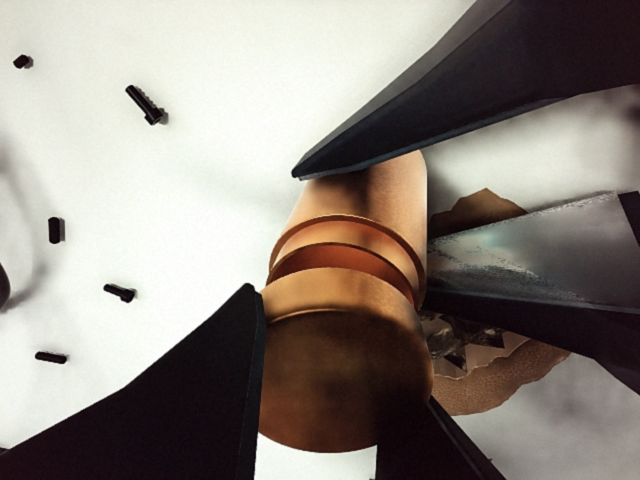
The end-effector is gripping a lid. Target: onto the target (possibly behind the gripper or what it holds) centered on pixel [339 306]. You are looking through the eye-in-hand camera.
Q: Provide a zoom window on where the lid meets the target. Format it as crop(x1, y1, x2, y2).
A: crop(210, 210, 480, 480)
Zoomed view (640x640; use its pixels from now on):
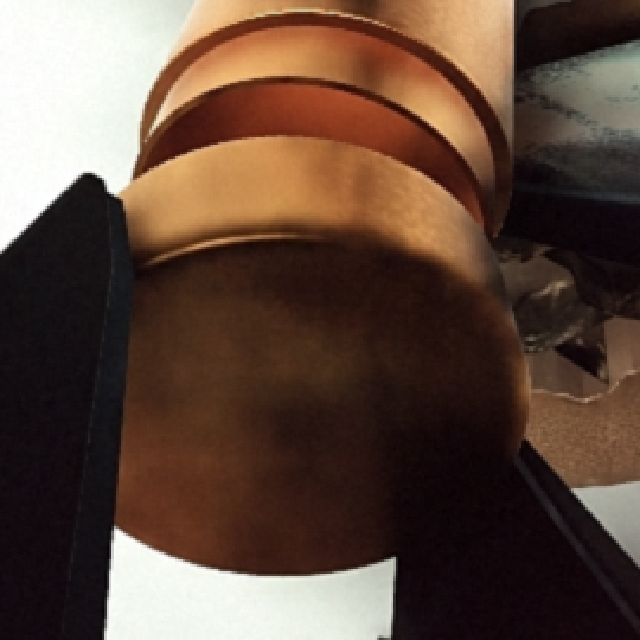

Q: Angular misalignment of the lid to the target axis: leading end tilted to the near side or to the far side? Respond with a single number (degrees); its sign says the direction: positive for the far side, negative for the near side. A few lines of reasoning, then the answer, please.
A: If it were straight, the lid would be seen about 47° from end-on
It's seen about 42° from end-on
Its rear end leans 47 - 42 = 5° to the near side, so its leading end points to the far side
Answer: 5

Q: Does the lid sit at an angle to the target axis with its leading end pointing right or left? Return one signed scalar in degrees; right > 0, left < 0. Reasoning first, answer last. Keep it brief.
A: Leading end at (282, 320)
10 mm back along its center line: (283, 422)
If it were straight, that would be at (256, 427)
The difference has a component of 25.8 px right
At about 14.82 px/mm, that's 25.8 / 14.82 = 1.7 mm
Its rear end leans asin(1.7 / 10) = 10° that way, so its leading end points left
Answer: -10
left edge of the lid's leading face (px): (61, 289)
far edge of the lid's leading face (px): (249, 470)
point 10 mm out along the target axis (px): (284, 317)
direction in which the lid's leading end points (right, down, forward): [0.01, -0.49, 0.87]
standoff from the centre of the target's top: 10.0 mm
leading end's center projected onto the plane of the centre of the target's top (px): (303, 232)
